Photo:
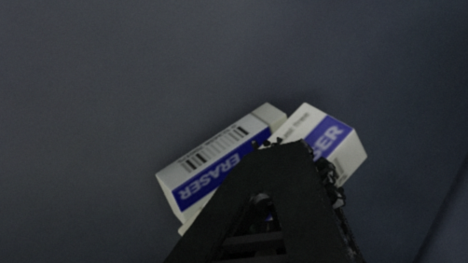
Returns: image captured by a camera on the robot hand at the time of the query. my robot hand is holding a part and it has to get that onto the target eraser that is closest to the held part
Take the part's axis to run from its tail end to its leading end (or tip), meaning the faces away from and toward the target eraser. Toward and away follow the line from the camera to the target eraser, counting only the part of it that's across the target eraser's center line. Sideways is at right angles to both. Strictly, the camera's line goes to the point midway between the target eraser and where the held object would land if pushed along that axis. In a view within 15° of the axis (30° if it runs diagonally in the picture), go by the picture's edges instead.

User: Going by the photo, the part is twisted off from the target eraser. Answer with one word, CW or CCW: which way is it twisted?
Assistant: CCW
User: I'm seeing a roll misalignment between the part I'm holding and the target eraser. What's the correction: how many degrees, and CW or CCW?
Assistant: 13° CW
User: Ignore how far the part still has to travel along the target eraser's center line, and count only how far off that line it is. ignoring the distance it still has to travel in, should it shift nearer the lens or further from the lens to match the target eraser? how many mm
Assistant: further from the lens, 20.8 mm
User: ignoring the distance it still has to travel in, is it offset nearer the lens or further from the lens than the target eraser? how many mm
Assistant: nearer the lens, 20.8 mm
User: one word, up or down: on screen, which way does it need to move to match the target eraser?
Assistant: down
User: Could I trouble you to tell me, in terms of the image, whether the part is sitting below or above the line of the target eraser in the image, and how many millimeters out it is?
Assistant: Above, 1.5 mm
